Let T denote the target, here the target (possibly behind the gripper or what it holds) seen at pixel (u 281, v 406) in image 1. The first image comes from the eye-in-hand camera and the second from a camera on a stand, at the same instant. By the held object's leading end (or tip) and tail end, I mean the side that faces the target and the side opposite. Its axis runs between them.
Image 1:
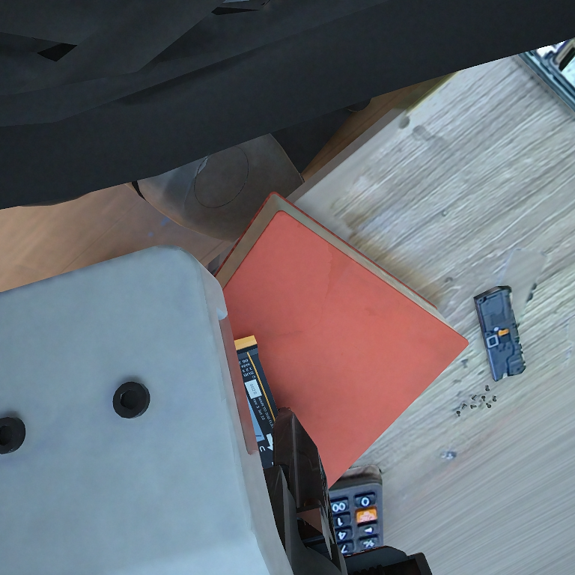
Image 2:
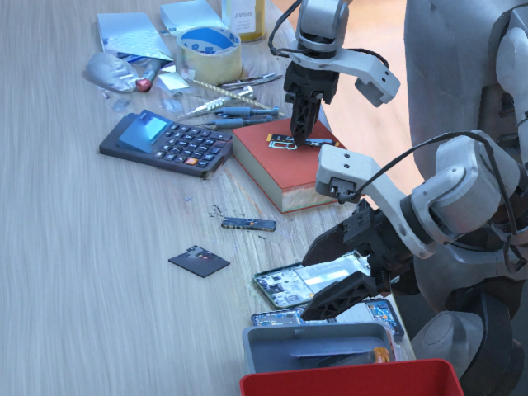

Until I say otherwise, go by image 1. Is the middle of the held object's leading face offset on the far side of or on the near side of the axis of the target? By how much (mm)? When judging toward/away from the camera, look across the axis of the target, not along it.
near side, 0.9 mm
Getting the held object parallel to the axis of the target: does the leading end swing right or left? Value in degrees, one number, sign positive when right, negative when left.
-1
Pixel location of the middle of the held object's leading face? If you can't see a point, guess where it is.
[261, 414]
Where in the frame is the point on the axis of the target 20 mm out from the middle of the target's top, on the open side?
[285, 436]
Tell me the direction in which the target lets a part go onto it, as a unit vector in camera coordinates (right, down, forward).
[-0.11, -0.42, 0.90]
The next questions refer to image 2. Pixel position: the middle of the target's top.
[298, 149]
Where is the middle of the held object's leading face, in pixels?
[302, 142]
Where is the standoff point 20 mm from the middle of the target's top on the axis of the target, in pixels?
[298, 135]
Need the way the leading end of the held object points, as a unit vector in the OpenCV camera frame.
[-0.01, 0.86, 0.52]
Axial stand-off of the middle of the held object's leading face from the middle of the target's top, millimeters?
4.3 mm
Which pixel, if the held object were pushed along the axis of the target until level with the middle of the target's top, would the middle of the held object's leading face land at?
[302, 145]
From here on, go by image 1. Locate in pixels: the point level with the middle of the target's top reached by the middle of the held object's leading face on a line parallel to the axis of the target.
[260, 408]
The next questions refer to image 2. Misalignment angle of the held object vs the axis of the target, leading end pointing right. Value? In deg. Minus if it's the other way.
-1
